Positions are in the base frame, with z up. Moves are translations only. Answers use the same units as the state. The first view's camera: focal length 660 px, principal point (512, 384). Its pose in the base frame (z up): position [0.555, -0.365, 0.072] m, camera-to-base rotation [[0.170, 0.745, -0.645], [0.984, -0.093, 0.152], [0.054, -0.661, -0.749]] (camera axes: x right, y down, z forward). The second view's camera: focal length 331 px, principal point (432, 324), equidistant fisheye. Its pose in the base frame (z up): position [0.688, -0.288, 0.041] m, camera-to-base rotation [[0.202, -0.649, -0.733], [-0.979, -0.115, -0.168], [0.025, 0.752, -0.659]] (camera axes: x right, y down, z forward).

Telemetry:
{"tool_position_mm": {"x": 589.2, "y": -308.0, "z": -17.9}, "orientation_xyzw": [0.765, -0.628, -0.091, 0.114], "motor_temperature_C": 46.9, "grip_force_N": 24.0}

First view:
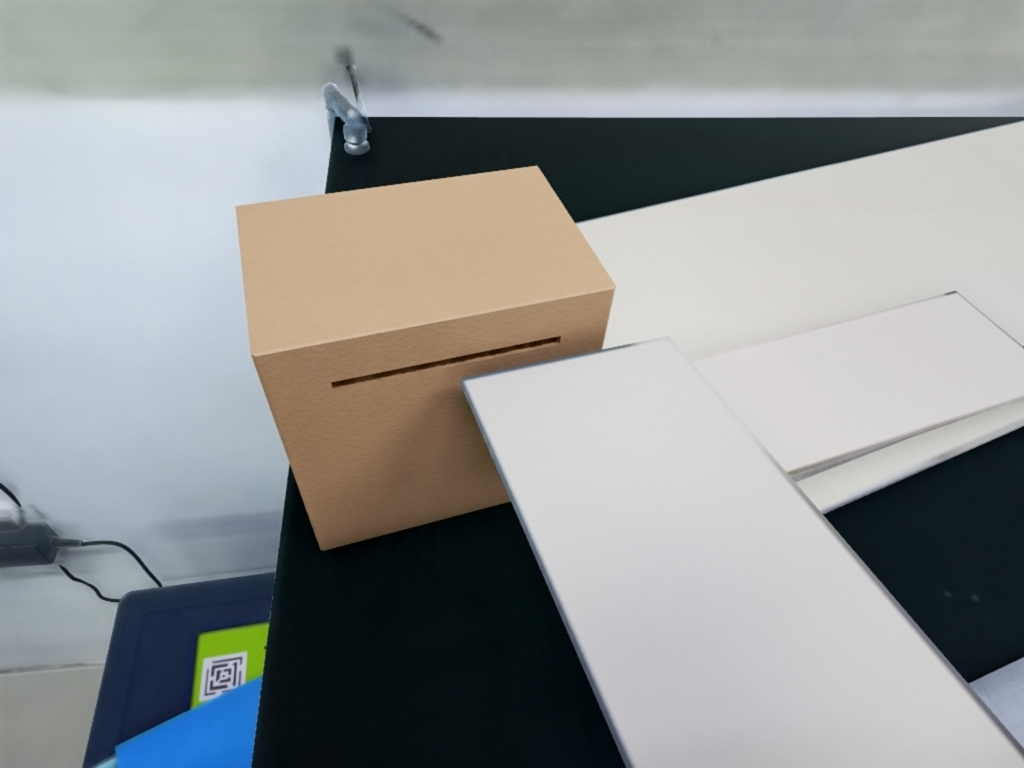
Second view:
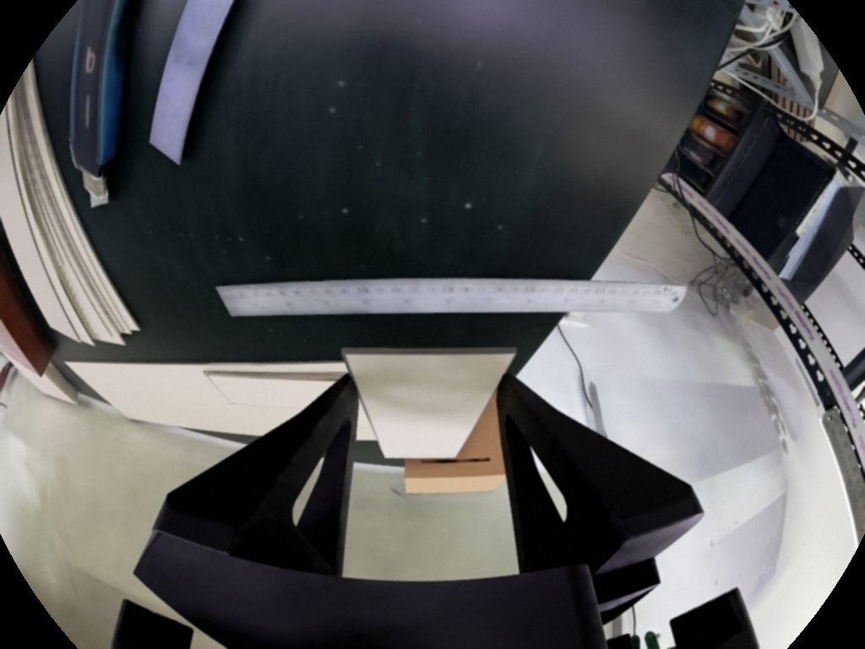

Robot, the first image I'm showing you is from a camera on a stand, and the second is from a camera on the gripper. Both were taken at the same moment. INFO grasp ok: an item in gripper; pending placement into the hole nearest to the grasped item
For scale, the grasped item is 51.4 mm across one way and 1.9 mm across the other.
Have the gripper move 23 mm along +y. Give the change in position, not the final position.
{"x": 0.0, "y": 23.0, "z": 0.0}
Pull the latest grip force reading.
24.0 N
